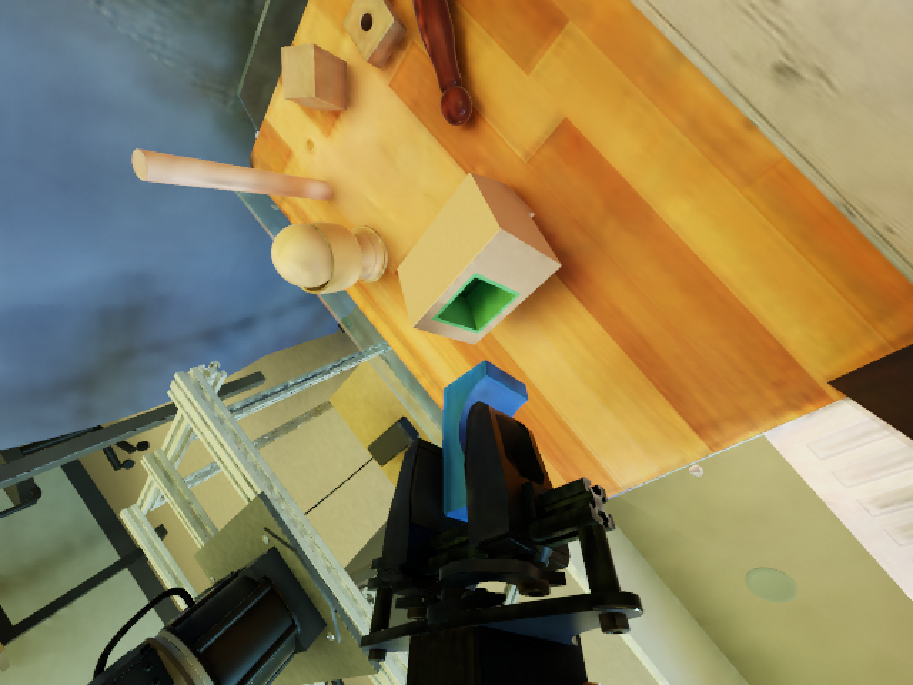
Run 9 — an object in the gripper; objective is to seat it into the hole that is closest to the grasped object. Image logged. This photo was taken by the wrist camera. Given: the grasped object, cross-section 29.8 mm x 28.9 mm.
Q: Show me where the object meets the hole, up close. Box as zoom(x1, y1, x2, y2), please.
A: zoom(330, 260, 540, 470)
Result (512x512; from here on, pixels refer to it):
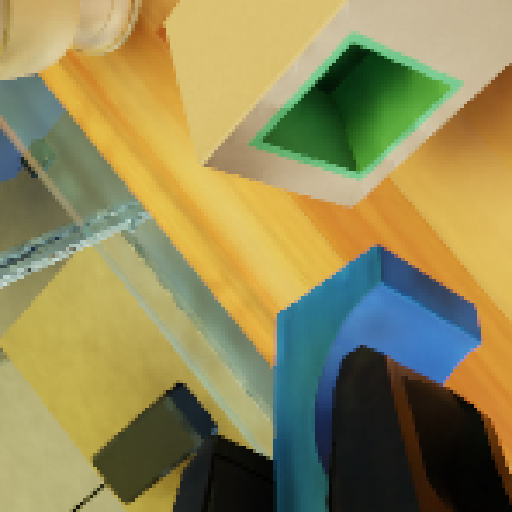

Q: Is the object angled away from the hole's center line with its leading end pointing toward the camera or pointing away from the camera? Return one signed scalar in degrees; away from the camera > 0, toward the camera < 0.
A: +12.5

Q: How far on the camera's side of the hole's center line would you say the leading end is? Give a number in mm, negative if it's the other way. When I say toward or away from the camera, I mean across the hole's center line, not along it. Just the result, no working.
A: -15

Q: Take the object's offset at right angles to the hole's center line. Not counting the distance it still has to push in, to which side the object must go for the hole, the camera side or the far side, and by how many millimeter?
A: To the camera side, 15 mm.

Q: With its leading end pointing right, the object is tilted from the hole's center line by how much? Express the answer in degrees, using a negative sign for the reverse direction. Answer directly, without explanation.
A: +11.3

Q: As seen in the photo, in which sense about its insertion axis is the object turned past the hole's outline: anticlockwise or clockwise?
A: clockwise

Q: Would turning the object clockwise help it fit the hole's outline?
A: No.
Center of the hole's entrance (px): (357, 114)
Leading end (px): (375, 308)
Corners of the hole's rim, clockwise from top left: (352, 41), (452, 86), (360, 173), (260, 141)
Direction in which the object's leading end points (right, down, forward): [-0.01, -0.71, 0.70]
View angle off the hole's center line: 51.4 degrees
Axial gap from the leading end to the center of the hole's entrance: 37 mm
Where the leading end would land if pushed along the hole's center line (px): (326, 168)
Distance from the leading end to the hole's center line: 18 mm
